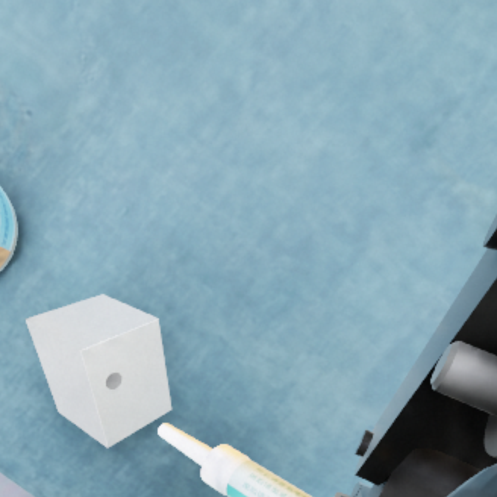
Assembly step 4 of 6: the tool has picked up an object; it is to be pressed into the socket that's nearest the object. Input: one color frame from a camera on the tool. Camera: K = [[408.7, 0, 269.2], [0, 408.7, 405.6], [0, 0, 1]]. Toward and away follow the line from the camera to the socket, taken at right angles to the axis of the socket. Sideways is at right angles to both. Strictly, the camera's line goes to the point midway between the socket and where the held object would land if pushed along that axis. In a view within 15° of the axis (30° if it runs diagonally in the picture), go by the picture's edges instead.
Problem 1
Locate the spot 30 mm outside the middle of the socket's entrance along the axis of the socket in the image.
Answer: (157, 406)
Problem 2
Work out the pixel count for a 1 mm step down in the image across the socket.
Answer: 2.2
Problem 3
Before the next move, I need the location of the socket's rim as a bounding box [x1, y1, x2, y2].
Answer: [105, 372, 121, 389]
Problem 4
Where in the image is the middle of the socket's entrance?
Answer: (114, 381)
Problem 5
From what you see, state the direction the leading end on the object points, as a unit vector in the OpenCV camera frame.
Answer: [-0.78, -0.39, 0.50]
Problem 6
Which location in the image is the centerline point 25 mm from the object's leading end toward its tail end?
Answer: (206, 456)
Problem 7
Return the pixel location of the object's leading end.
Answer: (163, 429)
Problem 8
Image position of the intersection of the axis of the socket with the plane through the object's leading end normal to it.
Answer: (171, 414)
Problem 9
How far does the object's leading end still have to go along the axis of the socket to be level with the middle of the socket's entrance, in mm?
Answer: 38.7 mm
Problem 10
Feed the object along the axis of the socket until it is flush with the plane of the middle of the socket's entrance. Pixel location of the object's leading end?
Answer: (107, 394)
